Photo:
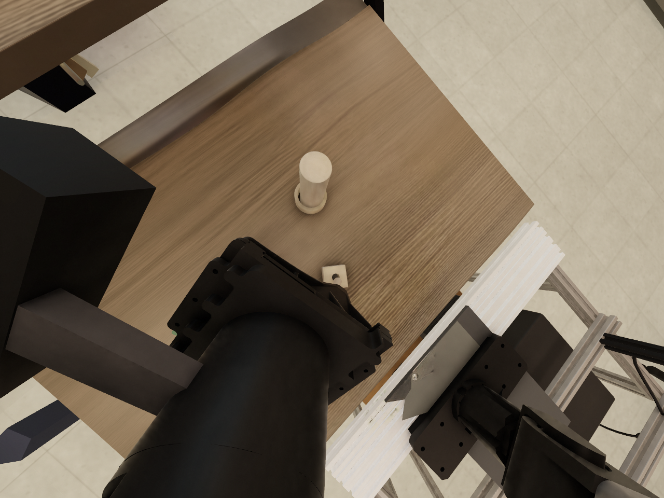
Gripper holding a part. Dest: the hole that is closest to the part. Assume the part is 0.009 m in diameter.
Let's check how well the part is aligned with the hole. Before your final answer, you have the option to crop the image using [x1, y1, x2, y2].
[260, 240, 360, 340]
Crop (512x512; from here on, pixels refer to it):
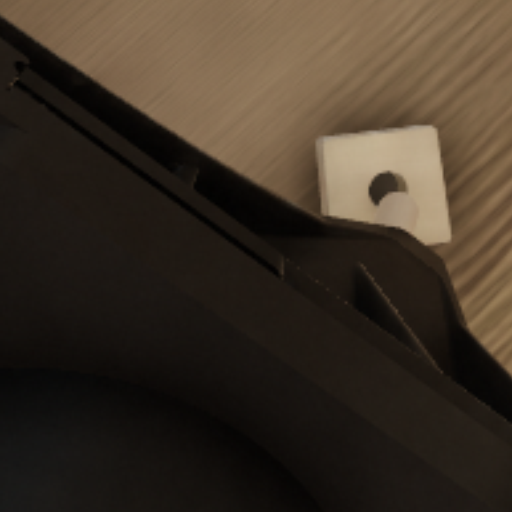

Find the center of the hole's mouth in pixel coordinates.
(388, 190)

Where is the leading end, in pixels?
(398, 210)

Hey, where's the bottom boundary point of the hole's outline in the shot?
(388, 210)

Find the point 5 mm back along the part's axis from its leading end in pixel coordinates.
(395, 219)

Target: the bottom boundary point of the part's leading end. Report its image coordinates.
(399, 229)

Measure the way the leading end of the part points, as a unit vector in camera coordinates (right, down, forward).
[0.16, -0.25, 0.95]

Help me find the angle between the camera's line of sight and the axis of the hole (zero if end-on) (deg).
11

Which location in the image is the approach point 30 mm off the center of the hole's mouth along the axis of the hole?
(411, 201)

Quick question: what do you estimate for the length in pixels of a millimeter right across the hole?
4.0

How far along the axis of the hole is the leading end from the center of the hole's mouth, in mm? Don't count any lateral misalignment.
Hard to tell when looking along the axis: roughly 22 to 47 mm. A side view would help.

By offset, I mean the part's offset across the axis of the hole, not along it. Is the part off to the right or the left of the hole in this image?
The left

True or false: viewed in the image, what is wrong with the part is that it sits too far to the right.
False

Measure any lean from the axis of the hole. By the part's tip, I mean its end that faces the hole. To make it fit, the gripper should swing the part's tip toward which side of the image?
Left

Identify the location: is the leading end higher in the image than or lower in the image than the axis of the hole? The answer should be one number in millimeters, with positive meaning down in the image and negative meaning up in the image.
2.2

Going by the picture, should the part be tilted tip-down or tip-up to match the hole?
tip-down

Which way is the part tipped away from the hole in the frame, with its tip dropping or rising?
rising
